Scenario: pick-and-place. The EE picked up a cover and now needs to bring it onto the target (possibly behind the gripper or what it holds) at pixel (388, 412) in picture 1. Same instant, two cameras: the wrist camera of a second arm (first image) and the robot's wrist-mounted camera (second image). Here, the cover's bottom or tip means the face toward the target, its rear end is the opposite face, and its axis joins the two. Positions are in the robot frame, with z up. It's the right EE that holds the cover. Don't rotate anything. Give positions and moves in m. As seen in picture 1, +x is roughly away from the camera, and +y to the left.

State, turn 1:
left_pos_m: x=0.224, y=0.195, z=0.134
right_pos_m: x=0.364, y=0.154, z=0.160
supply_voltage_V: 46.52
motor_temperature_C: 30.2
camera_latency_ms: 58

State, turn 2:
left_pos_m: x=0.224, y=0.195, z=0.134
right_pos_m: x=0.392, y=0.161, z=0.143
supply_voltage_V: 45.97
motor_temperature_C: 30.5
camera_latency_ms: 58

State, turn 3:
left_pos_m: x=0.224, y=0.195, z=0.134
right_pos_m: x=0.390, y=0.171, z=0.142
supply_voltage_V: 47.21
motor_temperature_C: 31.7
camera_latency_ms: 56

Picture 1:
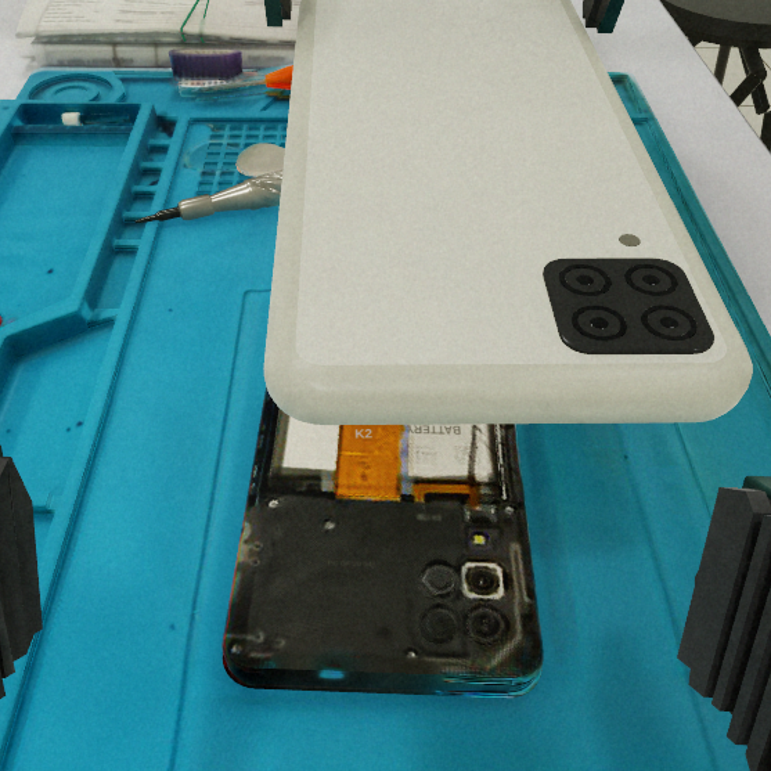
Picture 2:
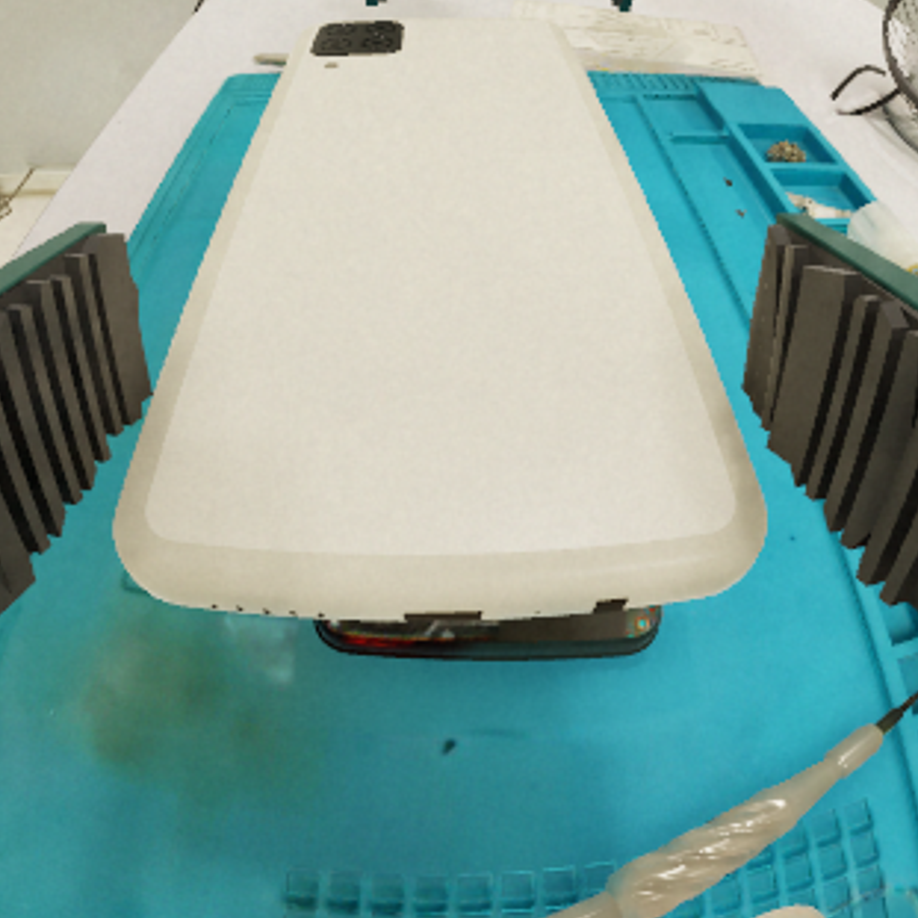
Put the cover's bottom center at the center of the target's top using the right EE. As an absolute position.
x=0.374, y=0.186, z=0.077
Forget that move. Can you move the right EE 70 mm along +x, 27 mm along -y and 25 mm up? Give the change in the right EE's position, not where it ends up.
x=0.070, y=-0.027, z=0.025
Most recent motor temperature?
31.7 C
